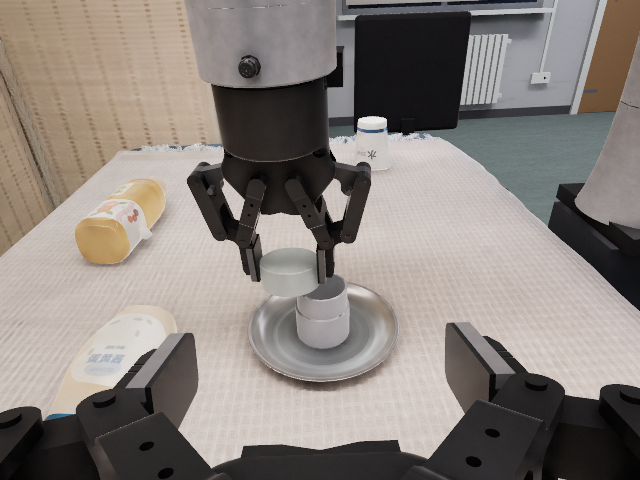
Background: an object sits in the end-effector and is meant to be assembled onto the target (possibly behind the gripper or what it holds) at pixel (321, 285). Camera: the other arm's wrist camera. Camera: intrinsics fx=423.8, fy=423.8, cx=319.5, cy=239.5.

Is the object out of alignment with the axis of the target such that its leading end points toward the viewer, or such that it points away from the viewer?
toward
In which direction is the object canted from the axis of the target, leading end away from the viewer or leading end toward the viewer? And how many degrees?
6.3° toward
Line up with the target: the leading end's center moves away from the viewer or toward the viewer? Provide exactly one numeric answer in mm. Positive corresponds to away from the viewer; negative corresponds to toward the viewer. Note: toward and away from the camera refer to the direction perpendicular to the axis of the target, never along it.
-2.1
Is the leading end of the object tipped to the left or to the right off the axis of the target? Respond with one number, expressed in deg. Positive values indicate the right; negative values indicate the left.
-0.7
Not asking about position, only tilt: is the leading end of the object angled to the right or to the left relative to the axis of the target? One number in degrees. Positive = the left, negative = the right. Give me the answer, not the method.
0.7
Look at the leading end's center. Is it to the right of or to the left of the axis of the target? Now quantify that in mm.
26.9 mm left
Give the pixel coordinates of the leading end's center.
x=290, y=282
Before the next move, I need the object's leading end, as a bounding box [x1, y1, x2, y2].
[261, 268, 320, 297]
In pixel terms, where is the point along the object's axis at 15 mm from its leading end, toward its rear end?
x=290, y=266
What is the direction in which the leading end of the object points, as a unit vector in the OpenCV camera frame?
[0.02, 0.92, 0.40]
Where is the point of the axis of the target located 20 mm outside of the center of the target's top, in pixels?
x=321, y=266
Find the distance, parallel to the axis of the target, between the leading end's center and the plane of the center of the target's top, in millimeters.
4.0 mm
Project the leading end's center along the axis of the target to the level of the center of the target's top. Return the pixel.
x=291, y=285
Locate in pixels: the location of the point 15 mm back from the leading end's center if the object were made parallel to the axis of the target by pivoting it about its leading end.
x=289, y=267
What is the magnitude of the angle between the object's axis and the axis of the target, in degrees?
6.3
